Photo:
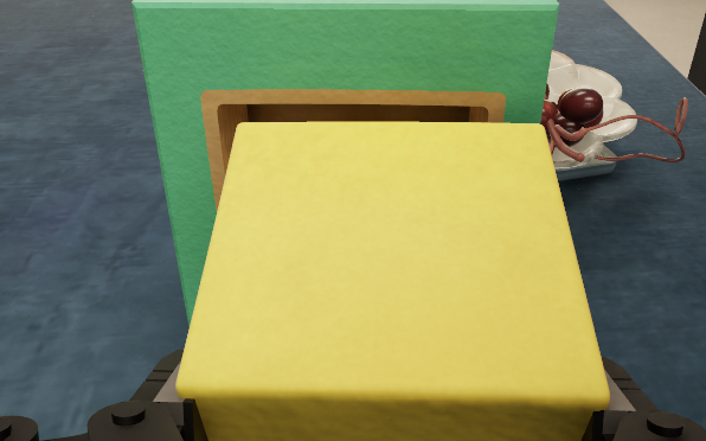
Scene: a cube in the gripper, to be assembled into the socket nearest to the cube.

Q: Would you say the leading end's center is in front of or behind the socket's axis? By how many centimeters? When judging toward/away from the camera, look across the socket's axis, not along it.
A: in front, 0.8 cm

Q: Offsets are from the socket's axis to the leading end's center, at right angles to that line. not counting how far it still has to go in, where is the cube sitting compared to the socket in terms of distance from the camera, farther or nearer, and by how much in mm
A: nearer, 8 mm
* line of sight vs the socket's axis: 35°
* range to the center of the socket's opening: 20.3 cm

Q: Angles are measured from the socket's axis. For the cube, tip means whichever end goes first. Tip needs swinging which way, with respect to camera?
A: Away from the camera.

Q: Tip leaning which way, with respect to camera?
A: Toward the camera.

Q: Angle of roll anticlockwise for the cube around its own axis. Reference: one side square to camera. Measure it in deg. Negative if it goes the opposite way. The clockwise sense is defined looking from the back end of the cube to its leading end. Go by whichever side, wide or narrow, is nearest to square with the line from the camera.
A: -1

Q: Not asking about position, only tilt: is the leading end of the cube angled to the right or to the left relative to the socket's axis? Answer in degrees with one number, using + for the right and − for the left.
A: -1

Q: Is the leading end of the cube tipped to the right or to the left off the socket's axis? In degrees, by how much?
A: left, 1°
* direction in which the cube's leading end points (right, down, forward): [0.05, -0.69, 0.72]
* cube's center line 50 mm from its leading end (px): (385, 398)
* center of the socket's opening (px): (352, 219)
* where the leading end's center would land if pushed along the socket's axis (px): (386, 196)
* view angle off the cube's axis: 46°
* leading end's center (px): (385, 228)
